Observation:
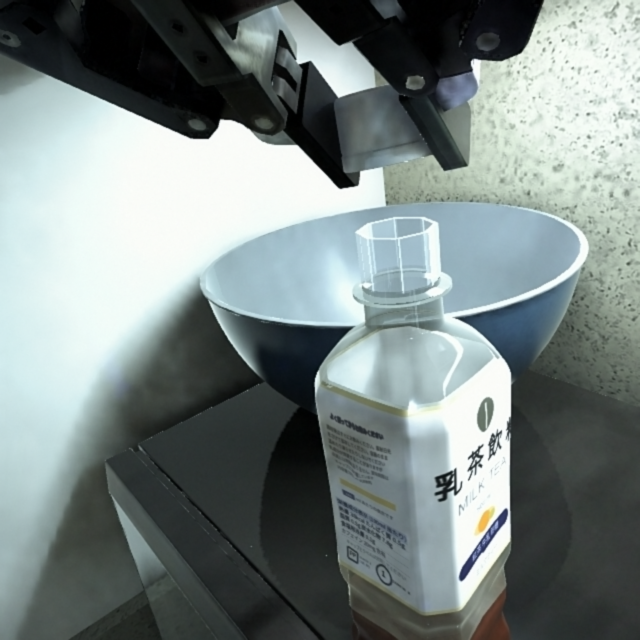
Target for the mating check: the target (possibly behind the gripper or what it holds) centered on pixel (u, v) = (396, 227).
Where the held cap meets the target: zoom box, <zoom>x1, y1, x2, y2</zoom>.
<zoom>290, 50, 520, 280</zoom>
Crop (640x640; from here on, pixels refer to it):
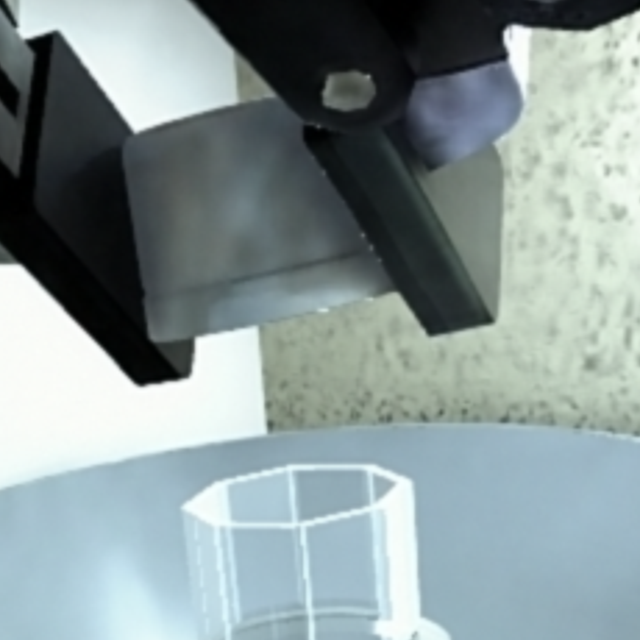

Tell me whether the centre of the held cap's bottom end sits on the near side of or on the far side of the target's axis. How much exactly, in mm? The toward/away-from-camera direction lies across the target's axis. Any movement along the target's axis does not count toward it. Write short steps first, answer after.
Bottom at (289,310), target at (296,493)
Gap along the axis ≈ 20.4 mm
Pushed straight on, it lands at (303,488)
Its miss has a component of 4.4 px to the far side
Scale that way ≈ 2.24 px/mm
Offset = 4.4 / 2.24 = 2.0 mm
=> Far side, 2.0 mm

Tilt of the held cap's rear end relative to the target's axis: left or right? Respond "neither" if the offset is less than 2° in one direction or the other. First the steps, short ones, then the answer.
Bottom at (289,310)
20 mm back along its center line: (257,121)
If it were straight, that would be at (274,118)
The difference has a component of 17.3 px left
At about 9.46 px/mm, that's 17.3 / 9.46 = 1.8 mm
Its rear end leans asin(1.8 / 20) = 5° that way, so its bottom points right
=> Left

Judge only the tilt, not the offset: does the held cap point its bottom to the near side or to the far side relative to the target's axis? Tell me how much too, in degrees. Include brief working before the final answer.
If it were straight, the held cap would be seen about 81° from end-on
It's seen about 87° from end-on
Its rear end leans 87 - 81 = 6° to the far side, so its bottom points to the near side
=> Near side, 6°

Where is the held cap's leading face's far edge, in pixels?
(289,301)

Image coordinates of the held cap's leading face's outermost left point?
(150,340)

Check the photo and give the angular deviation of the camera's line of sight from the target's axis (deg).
75°

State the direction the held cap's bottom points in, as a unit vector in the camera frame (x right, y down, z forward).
[0.21, 0.93, 0.30]

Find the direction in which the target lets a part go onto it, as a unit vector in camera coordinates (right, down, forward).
[0.13, 0.91, 0.40]
